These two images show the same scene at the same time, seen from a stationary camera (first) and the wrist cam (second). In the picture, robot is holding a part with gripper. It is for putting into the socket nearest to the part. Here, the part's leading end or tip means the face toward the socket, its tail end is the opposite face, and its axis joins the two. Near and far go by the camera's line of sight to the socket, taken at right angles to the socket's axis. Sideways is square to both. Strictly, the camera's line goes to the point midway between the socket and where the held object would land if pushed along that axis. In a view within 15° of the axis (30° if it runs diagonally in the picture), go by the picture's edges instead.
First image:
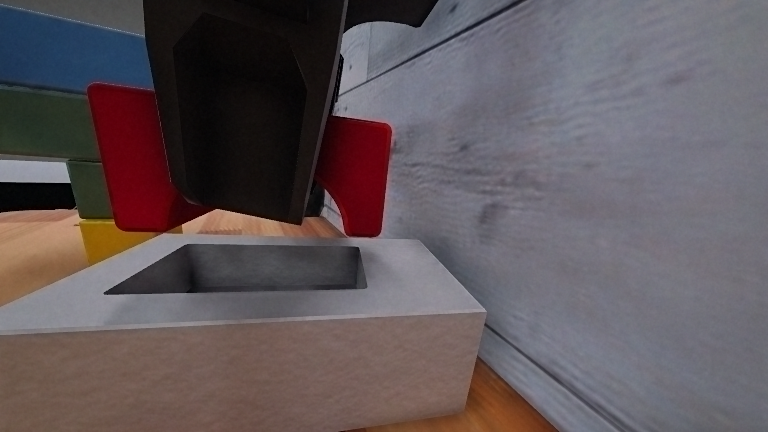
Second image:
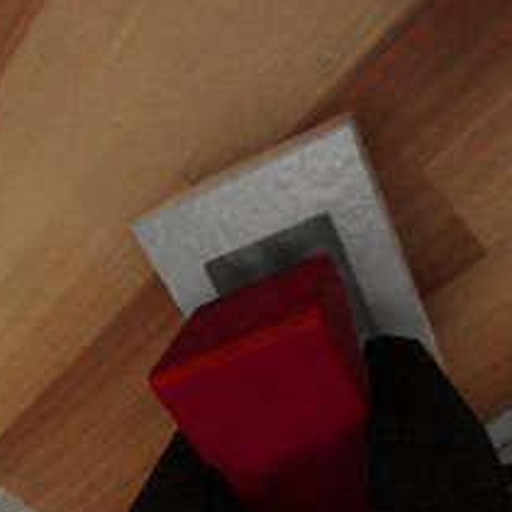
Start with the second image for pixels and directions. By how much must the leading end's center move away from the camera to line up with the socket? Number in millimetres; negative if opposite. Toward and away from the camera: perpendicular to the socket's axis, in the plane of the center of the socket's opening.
-2.5
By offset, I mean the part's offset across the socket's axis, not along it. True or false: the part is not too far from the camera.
False
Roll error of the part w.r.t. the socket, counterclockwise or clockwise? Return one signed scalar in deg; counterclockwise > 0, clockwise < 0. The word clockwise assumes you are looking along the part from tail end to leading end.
+1
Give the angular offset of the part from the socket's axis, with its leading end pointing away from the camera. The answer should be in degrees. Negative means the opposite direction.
0
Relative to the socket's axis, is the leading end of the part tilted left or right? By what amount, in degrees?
Left, 1°
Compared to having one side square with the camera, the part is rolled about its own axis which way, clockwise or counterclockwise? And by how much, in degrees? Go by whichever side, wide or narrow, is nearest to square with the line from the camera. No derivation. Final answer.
Counterclockwise, 29°
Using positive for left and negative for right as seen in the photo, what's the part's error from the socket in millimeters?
-2.1 mm
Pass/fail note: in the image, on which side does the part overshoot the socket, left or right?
Right
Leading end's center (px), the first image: (277, 220)
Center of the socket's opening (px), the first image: (267, 263)
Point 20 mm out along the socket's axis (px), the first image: (265, 201)
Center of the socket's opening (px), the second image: (318, 351)
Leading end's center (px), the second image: (321, 392)
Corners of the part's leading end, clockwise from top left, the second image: (195, 305), (328, 247), (429, 467), (317, 500)
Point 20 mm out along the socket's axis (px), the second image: (311, 397)
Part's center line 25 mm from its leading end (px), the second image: (314, 469)
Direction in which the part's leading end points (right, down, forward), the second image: [0.06, -0.50, 0.86]
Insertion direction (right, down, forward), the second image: [0.07, -0.50, 0.86]
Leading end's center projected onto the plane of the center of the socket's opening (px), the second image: (325, 361)
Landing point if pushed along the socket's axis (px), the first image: (278, 262)
